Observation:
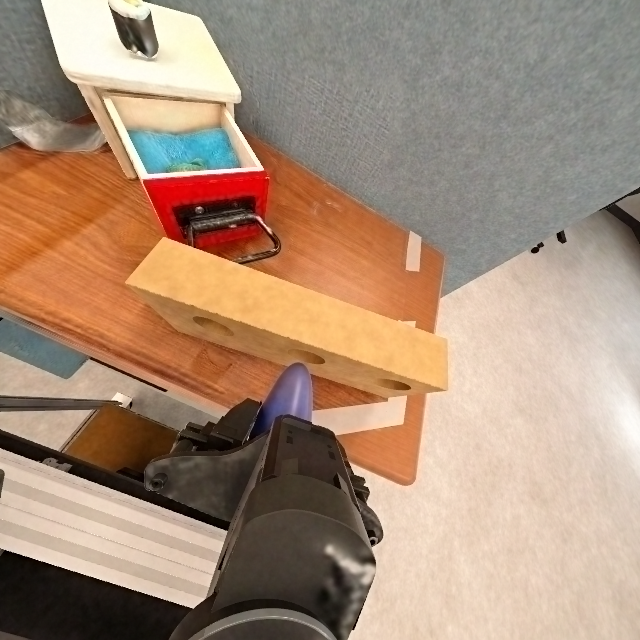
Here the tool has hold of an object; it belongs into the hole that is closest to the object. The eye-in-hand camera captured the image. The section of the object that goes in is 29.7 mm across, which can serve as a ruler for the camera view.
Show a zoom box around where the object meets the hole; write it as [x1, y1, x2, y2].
[220, 310, 340, 430]
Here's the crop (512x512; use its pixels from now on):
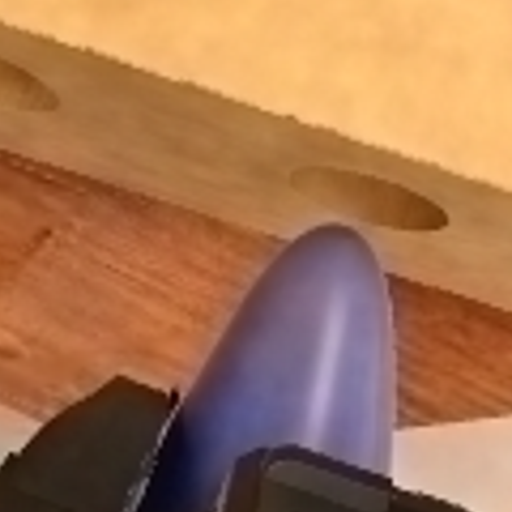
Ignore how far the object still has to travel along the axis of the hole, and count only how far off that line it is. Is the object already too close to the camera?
Yes
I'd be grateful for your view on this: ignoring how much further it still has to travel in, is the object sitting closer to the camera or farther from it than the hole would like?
closer
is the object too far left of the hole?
yes
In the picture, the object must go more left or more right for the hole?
More right
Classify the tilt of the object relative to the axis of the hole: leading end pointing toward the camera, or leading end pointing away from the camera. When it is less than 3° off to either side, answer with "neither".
neither
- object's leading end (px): [343, 225]
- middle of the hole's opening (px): [367, 201]
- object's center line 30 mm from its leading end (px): [295, 395]
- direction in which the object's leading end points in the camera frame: [0.23, -0.85, 0.47]
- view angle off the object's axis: 75°
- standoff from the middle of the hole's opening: 9.2 mm
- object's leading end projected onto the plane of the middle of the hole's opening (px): [358, 179]
